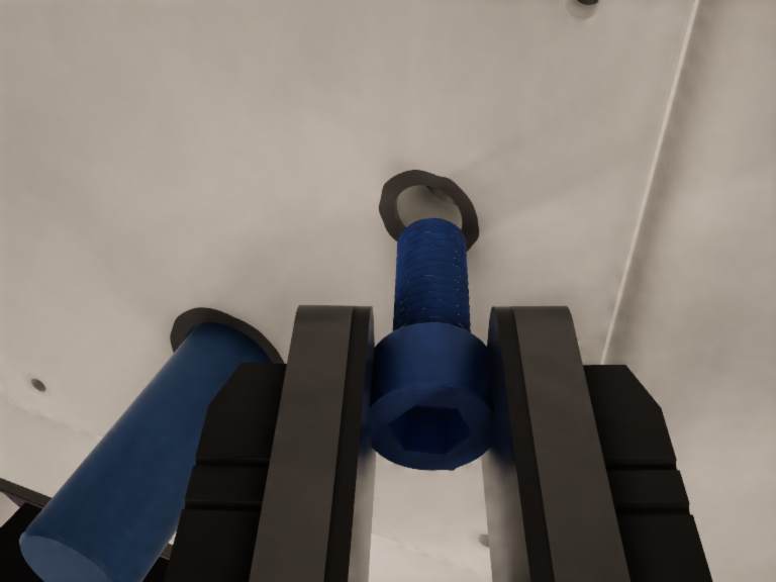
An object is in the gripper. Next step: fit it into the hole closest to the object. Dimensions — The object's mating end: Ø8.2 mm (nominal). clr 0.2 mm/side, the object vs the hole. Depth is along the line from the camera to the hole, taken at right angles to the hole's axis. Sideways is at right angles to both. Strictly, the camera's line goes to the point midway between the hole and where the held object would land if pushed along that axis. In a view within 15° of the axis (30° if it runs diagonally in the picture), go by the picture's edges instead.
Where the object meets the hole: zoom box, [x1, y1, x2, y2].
[220, 40, 580, 400]
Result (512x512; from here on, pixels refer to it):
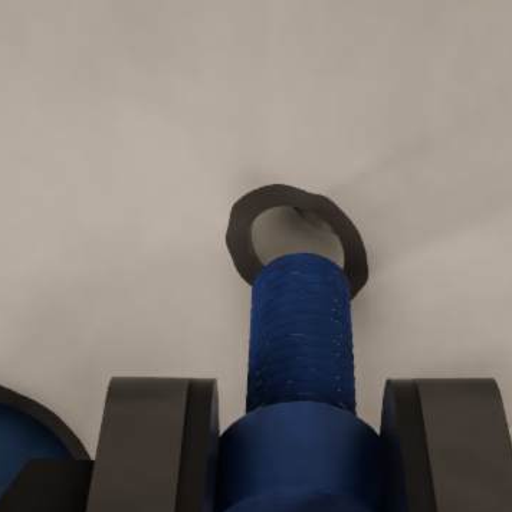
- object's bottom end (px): (300, 288)
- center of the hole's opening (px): (295, 250)
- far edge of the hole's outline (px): (275, 284)
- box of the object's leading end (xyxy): [251, 249, 349, 326]
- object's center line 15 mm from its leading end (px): (299, 412)
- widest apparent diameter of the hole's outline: 102 px
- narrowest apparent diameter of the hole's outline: 80 px
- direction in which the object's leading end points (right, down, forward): [0.04, -0.65, 0.76]
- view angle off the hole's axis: 39°
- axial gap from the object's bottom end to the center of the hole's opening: 4.3 mm
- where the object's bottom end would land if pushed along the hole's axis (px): (317, 260)
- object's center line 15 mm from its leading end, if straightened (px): (233, 399)
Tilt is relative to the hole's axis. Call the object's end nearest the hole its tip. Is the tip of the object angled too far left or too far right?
Too far left
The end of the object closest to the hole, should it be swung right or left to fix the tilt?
It should be swung right.
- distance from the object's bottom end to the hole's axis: 2.1 mm
